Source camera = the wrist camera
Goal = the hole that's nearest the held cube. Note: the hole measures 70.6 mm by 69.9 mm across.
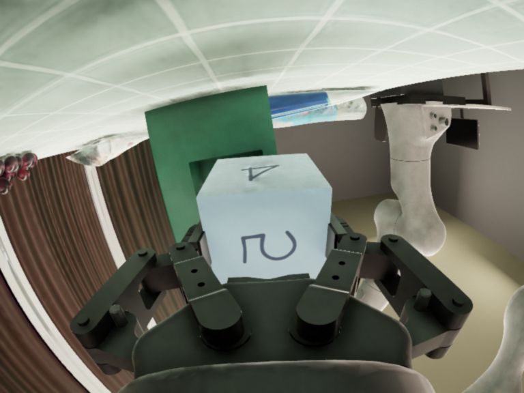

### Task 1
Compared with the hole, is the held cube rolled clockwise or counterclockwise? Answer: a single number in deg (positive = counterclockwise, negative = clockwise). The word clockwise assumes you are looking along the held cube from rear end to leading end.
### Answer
-5
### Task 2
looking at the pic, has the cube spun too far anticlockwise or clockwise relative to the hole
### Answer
clockwise
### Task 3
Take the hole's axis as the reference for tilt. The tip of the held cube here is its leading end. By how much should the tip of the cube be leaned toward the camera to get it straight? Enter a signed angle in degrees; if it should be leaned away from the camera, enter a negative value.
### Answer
-7°
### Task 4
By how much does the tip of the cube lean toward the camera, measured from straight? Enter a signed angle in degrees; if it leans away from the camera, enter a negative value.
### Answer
7°
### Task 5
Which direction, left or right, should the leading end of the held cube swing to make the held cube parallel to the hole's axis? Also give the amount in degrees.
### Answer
right, 1°
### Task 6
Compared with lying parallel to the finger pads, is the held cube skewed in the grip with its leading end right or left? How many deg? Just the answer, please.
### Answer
0°
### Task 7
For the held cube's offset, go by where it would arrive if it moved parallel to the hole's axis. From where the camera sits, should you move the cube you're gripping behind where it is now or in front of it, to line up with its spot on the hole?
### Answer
Behind
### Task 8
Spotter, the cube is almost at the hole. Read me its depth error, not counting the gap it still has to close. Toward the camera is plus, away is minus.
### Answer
+11 mm
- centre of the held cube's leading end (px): (264, 196)
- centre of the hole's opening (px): (231, 191)
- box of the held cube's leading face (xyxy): [217, 152, 306, 234]
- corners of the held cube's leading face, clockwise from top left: (217, 159), (306, 152), (306, 229), (228, 234)
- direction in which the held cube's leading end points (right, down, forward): [-0.01, -0.41, 0.91]
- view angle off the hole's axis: 17°
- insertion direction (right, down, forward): [-0.01, -0.29, 0.96]
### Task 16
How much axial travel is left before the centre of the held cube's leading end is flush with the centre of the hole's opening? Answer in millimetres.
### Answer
Hard to tell from this far: about 14 to 38 mm. A closer look would help.
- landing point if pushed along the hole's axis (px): (263, 186)
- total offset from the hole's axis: 32 mm
